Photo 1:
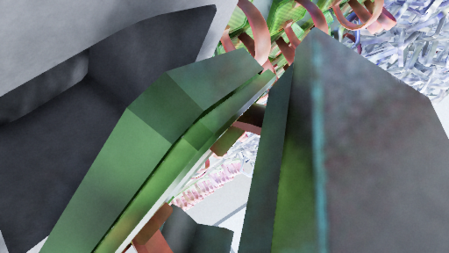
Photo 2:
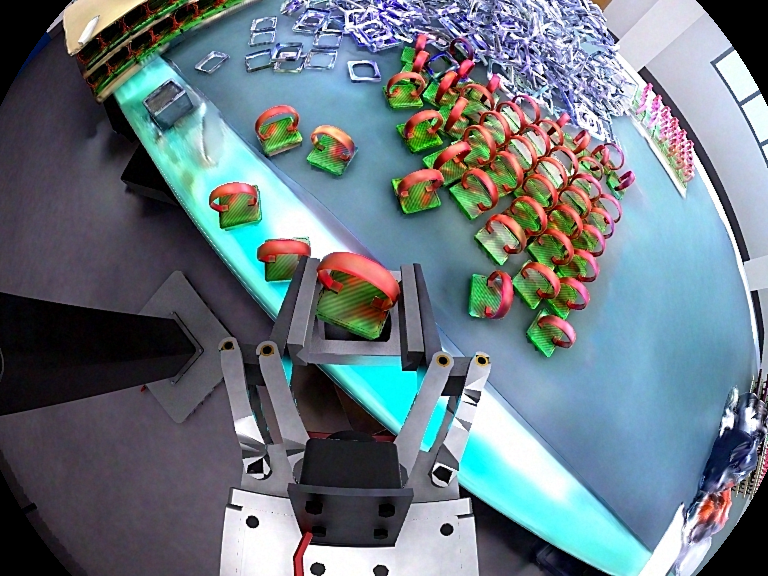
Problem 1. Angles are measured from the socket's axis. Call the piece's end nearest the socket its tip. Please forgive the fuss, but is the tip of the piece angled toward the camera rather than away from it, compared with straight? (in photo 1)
Yes

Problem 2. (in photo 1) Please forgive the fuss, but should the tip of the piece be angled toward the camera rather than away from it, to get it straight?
No

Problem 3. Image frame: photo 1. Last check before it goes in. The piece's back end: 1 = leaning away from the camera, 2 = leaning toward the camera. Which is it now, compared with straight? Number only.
1

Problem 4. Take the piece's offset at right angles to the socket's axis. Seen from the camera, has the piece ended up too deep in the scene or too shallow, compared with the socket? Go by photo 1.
Too deep

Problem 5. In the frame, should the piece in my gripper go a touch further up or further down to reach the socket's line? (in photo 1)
down

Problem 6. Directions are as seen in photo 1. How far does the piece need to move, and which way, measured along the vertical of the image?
3 mm toward the bottom
